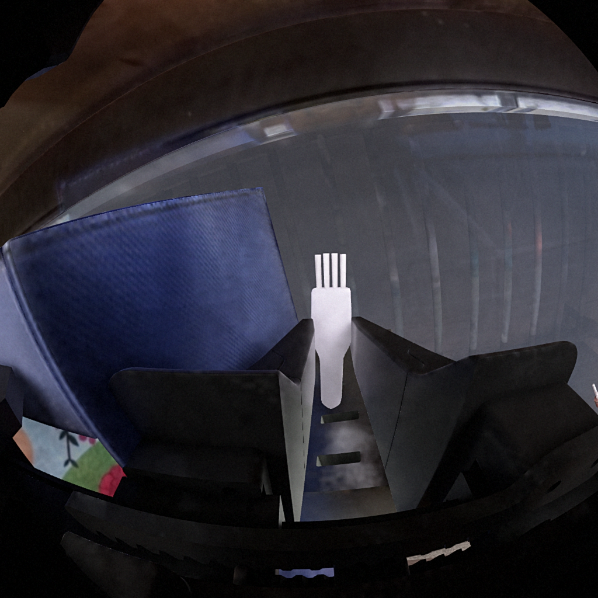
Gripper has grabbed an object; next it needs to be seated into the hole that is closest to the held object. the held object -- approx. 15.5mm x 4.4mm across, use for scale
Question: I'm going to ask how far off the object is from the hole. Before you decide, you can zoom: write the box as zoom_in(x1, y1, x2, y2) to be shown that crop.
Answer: zoom_in(220, 250, 400, 430)
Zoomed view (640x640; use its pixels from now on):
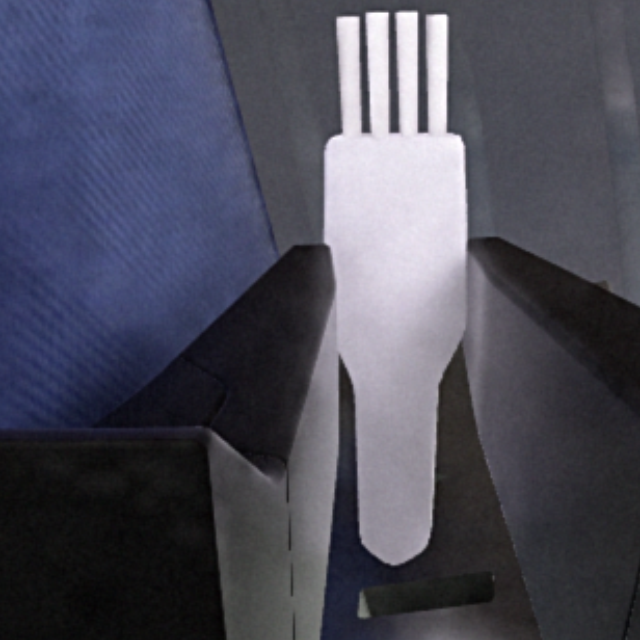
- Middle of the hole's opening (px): (426, 594)
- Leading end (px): (395, 558)
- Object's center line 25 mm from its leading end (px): (396, 359)
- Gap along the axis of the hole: 7 mm
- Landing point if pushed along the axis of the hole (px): (406, 597)
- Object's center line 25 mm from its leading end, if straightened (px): (347, 386)

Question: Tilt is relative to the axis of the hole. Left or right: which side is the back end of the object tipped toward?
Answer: Right

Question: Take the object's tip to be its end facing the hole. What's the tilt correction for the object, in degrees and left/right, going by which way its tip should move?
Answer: 14° right

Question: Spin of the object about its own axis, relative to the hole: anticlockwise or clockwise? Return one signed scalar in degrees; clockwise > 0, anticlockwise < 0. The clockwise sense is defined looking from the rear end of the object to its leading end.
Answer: 2

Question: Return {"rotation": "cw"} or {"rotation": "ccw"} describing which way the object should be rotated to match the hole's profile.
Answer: {"rotation": "ccw"}

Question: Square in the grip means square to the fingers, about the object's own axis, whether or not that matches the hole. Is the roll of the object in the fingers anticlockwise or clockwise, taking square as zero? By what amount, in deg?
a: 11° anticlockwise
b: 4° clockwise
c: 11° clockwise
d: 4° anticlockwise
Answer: c

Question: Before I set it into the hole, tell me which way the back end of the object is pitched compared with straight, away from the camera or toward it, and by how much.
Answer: Away from the camera by 11°

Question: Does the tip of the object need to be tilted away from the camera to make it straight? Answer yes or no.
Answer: yes

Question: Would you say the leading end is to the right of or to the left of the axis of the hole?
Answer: Left

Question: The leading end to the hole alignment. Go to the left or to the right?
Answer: Right
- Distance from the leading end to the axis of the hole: 2 mm
